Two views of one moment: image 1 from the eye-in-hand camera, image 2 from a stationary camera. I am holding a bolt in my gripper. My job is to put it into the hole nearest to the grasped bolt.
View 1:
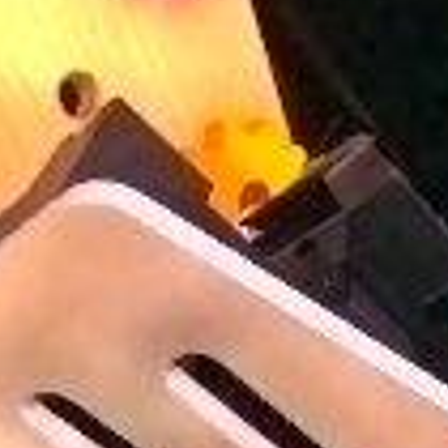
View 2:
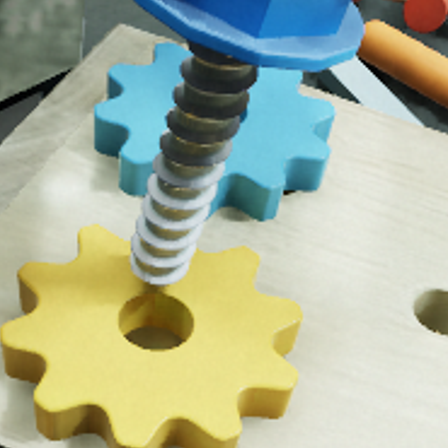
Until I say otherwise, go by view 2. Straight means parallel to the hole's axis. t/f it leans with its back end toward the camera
false

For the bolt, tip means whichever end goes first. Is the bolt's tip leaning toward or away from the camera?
It's leaning toward the camera.

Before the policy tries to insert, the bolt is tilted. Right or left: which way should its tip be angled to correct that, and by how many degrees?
Right, 10 degrees

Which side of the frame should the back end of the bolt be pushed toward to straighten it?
Left

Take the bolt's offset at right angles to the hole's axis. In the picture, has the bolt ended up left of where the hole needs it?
Yes

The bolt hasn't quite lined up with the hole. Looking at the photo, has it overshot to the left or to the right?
It has overshot to the left.

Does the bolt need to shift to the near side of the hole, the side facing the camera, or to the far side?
near

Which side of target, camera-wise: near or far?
Far.

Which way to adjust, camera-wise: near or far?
Near.
